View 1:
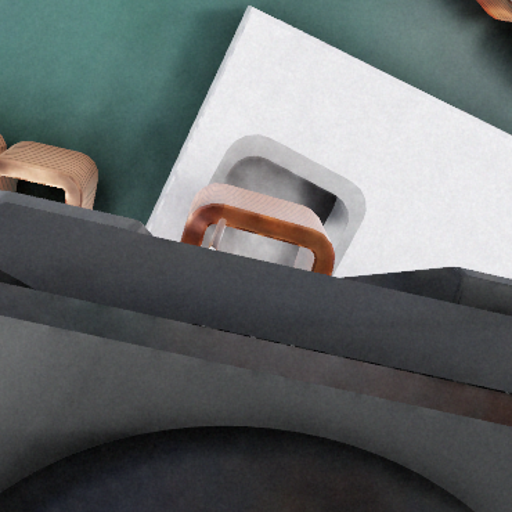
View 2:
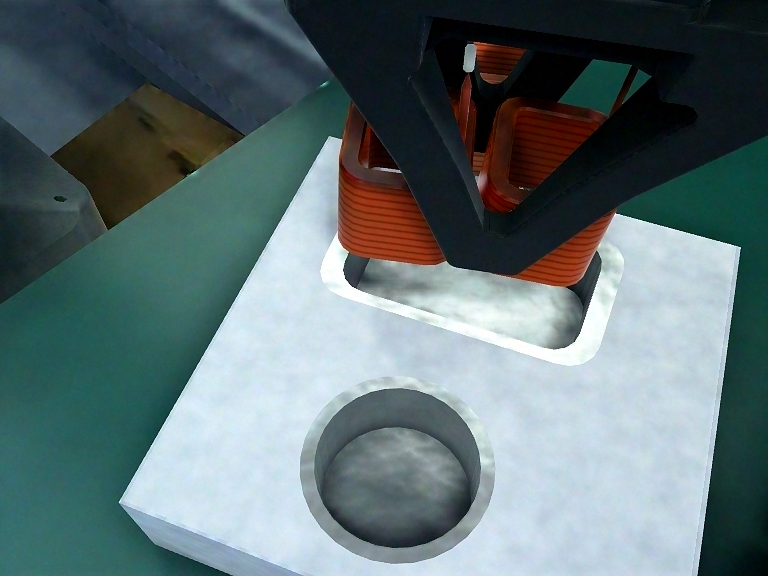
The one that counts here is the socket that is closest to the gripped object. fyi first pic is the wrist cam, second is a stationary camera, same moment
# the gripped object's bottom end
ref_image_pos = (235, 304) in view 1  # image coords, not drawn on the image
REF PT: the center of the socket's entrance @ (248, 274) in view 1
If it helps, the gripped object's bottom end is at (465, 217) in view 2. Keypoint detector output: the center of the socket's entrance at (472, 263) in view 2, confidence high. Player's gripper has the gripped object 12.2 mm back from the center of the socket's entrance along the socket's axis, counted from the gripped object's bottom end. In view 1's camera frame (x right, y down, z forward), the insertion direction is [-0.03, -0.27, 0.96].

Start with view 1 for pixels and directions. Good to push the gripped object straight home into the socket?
No. Tilt the gripped object's back end 4° away from the viewer, pivoting on its leading end. Twist it 13° clockwise, as seen from its back end. Shift the gripped object 3.5 mm to the right and 2.1 mm toward the viewer. Then slide it straight in.
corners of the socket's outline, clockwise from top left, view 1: (237, 146), (359, 202), (258, 391), (142, 343)
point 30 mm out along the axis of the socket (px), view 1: (252, 330)
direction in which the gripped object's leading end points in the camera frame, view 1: [-0.02, -0.20, 0.98]
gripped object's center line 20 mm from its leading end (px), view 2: (481, 151)
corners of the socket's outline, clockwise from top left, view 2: (382, 182), (606, 244), (577, 358), (333, 282)
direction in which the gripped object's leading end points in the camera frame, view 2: [-0.07, 0.58, 0.81]
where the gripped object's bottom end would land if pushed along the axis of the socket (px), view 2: (460, 251)
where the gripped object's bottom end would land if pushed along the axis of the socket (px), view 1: (234, 283)
